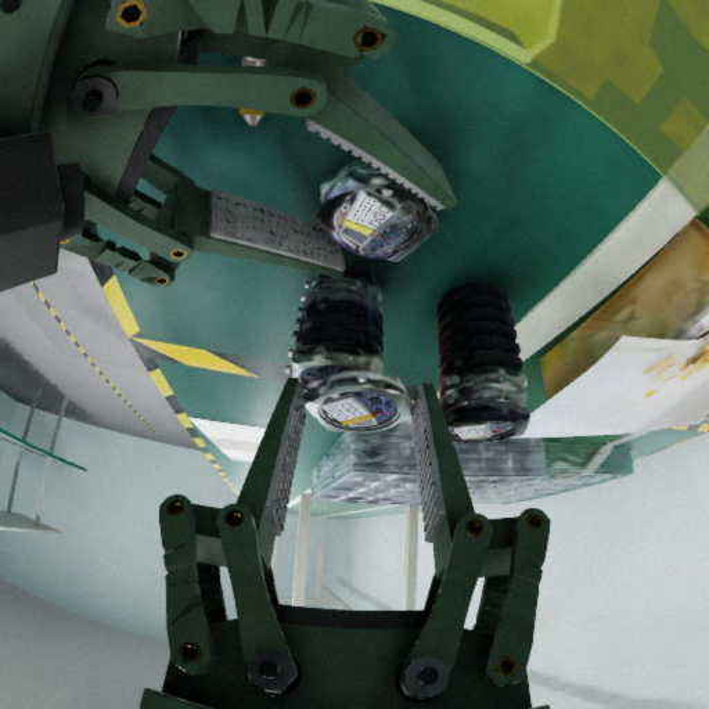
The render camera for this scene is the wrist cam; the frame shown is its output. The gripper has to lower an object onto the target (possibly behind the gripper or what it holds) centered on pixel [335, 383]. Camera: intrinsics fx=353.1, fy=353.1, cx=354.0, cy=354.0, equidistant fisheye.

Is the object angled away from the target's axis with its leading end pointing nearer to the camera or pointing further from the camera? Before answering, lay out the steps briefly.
If it were straight, the object would be seen about 68° from end-on
It's seen about 58° from end-on
Its back end leans 68 - 58 = 10° nearer to the camera, so its leading end points further from the camera
Answer: further
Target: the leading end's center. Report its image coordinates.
(360, 395)
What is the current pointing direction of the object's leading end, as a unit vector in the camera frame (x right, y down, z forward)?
[0.04, -0.78, 0.62]
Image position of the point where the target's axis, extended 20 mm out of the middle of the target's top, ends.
(332, 423)
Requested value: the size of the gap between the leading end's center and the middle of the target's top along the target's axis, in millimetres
5.5 mm
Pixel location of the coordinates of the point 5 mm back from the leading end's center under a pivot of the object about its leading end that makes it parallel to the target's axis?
(359, 405)
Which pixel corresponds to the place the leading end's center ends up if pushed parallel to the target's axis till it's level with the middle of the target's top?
(360, 385)
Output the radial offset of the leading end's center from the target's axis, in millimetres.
11.9 mm
